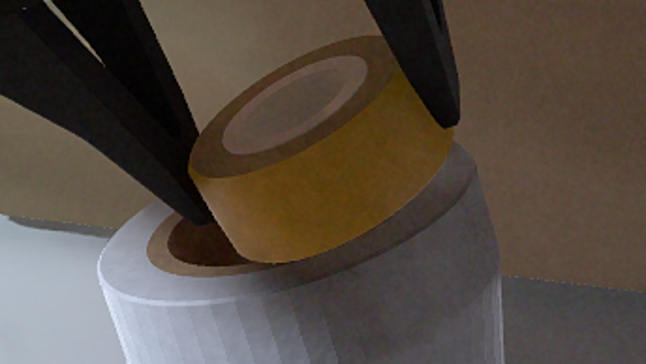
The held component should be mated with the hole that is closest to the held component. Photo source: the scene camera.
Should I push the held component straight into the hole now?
Not yet. Swing the held component's rear end 13 degrees right and 3 degrees away from the camera, pivoting on its leading end. Shift the held component 11.6 mm left and 21.2 mm away from the camera. Then guide it straight in.
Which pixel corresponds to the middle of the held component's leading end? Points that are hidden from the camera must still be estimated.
(345, 190)
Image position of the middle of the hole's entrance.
(283, 210)
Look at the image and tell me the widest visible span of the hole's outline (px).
243
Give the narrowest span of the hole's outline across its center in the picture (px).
84
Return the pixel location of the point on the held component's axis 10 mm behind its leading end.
(318, 144)
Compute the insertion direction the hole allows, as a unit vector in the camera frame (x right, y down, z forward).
[0.29, 0.90, 0.33]
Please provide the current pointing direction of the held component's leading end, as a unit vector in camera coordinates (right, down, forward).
[0.49, 0.79, 0.36]
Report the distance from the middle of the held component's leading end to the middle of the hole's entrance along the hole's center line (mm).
8.1
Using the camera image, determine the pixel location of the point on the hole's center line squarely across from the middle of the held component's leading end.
(270, 170)
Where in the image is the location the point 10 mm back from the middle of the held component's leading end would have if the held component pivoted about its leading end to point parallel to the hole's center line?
(329, 137)
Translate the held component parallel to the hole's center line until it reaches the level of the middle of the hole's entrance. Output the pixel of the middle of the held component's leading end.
(358, 232)
